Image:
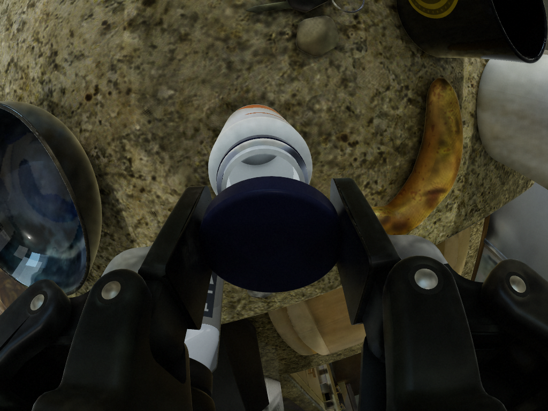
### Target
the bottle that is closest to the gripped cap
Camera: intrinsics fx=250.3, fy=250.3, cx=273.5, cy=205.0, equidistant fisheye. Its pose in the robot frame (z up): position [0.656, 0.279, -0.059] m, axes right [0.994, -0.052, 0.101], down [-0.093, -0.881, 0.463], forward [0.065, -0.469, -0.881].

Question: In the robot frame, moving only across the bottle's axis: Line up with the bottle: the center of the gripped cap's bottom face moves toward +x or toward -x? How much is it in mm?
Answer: 0.0 mm

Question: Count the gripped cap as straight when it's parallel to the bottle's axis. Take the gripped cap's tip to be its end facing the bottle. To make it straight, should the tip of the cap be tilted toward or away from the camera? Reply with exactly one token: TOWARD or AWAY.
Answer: AWAY

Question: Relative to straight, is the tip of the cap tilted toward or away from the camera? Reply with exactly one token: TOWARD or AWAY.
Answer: TOWARD

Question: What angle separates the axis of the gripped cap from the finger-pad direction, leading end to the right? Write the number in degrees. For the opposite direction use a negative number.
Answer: 0

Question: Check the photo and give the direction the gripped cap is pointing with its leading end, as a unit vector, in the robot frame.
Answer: [0.10, 0.15, -0.98]
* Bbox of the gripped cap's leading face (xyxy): [202, 175, 339, 277]

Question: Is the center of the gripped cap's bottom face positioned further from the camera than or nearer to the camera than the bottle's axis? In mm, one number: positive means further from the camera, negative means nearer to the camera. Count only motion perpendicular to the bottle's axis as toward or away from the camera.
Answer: 0.0
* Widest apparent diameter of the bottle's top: 85 px
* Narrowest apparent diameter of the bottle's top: 77 px

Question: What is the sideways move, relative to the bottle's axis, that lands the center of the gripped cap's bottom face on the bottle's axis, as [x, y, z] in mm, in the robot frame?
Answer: [0.0, 0.0, 0.0]
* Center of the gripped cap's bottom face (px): (271, 236)
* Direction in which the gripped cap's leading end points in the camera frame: [-0.01, -0.60, 0.80]
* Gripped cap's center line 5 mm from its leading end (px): (270, 249)
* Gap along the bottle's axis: 31.6 mm

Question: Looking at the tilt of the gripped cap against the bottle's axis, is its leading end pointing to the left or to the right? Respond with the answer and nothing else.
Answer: Right
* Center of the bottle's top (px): (263, 189)
